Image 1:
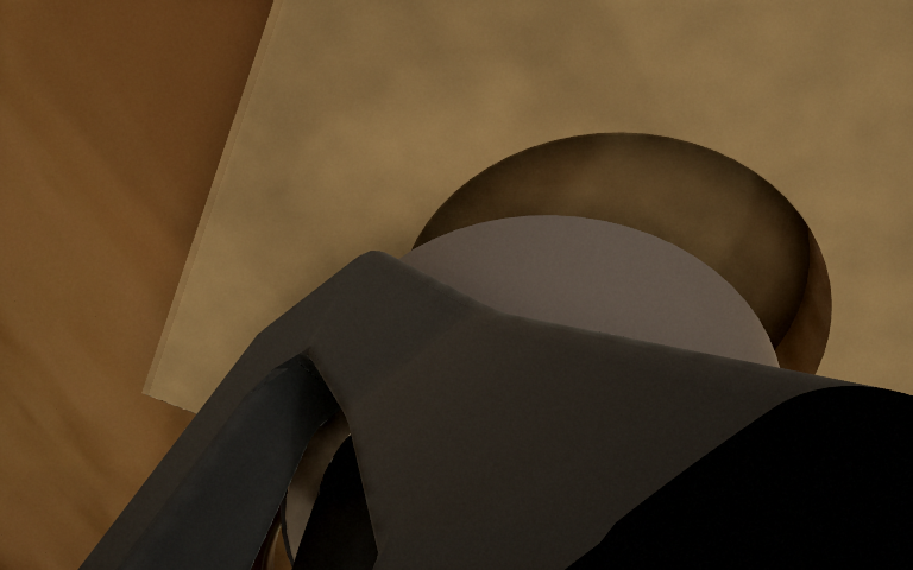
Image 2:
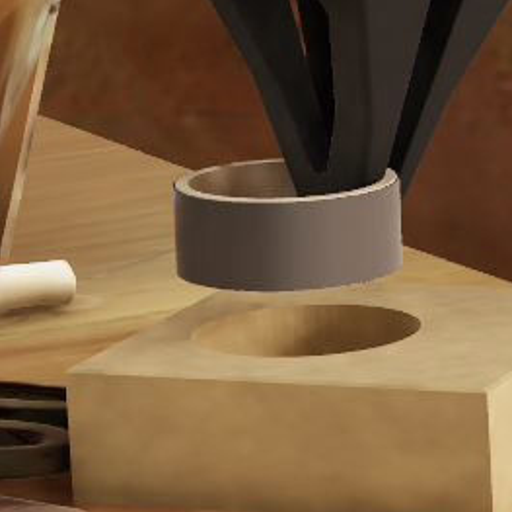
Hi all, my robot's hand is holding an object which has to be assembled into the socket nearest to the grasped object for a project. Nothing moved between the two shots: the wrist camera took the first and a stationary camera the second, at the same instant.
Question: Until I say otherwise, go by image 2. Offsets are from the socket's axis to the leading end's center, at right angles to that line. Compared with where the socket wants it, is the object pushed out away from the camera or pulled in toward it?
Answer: Pushed out
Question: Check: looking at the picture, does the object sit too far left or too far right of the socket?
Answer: Too far left
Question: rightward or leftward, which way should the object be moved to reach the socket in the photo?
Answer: rightward
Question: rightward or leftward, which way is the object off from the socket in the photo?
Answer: leftward
